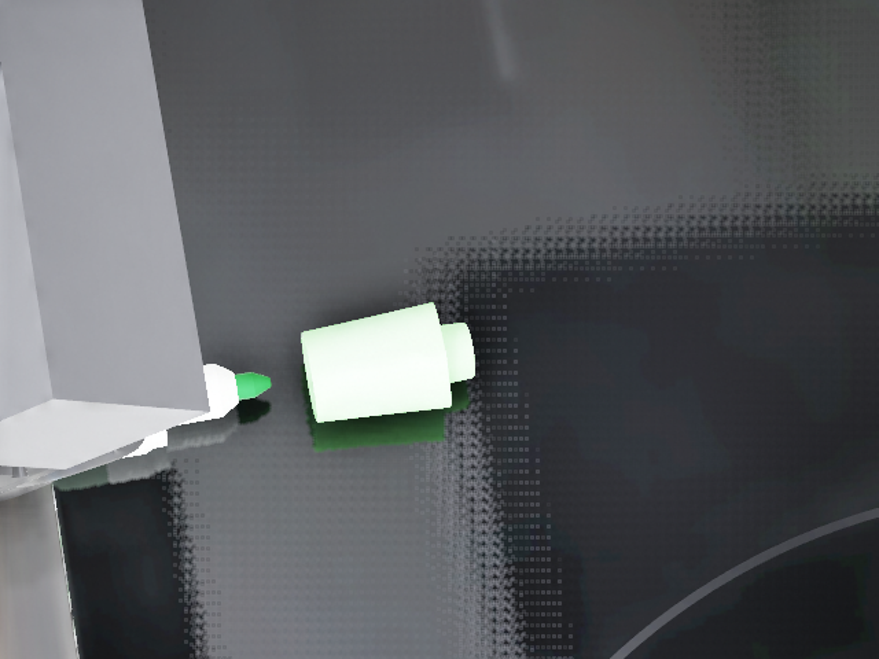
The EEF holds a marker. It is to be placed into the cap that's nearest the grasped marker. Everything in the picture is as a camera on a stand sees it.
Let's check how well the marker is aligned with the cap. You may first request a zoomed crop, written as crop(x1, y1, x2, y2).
crop(190, 300, 330, 440)
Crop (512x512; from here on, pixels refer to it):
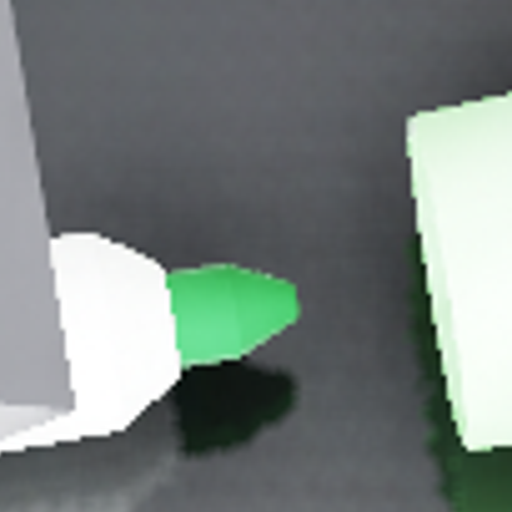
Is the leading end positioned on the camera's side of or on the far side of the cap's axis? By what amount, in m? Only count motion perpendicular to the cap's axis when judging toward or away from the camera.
Can't tell exactly from this view: probably between 0.011 m to the camera's side and 0.006 m to the far side. I'd look again from closer, or from another side.
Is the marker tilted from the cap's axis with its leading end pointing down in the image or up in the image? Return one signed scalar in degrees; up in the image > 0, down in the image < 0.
-0.6
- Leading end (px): (296, 300)
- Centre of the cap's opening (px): (438, 283)
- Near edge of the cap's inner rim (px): (447, 281)
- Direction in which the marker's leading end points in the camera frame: [0.98, -0.16, 0.11]
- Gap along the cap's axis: 0.007 m
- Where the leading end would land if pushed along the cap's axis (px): (434, 276)
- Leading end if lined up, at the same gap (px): (299, 307)
